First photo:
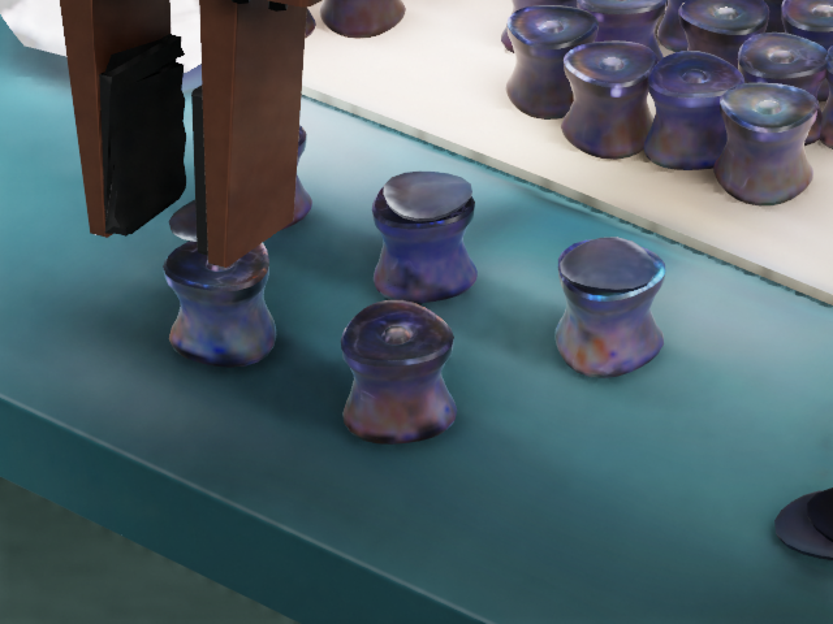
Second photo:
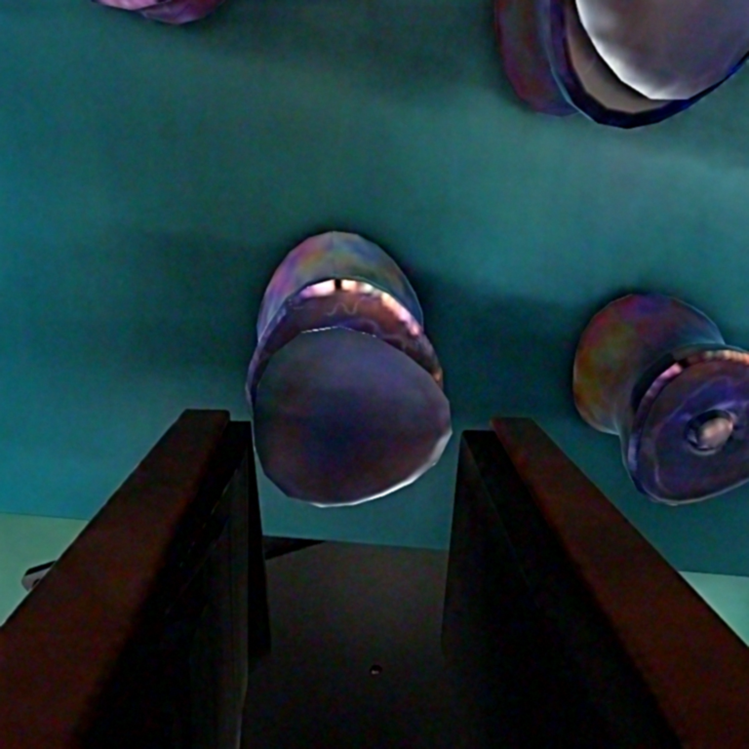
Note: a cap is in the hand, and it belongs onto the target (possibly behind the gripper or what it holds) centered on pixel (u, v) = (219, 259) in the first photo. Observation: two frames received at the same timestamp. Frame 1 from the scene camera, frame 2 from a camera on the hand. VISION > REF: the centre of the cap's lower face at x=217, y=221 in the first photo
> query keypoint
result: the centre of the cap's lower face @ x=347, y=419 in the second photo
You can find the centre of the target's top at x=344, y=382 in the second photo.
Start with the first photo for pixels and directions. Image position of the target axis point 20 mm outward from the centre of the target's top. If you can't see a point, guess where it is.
x=211, y=180

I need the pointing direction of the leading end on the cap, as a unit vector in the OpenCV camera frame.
[0.02, 0.85, 0.53]

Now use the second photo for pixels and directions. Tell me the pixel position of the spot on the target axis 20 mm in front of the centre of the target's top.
x=352, y=489

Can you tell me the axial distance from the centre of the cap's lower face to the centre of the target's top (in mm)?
9.3 mm

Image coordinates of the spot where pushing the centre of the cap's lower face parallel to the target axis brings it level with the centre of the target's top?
x=344, y=377

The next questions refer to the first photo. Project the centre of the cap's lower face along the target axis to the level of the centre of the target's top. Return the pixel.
x=220, y=257

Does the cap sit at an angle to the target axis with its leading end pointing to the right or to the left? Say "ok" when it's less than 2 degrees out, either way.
ok

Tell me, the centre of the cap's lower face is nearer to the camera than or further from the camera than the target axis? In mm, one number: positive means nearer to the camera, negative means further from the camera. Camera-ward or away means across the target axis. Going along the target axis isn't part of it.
-0.5

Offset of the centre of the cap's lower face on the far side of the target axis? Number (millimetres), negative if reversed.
+0.5

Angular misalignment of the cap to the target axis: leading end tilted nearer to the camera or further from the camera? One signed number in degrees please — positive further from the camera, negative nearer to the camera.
-4

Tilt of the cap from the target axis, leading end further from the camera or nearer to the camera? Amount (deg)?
Nearer, 4 degrees

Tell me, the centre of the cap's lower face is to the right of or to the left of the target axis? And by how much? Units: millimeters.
Right, 0.4 mm

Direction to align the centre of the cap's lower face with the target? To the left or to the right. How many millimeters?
Left, 0.4 mm

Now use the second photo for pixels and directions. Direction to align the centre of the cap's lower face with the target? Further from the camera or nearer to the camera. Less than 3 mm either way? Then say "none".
none

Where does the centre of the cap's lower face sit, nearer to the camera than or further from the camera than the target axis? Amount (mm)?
Nearer, 0.7 mm
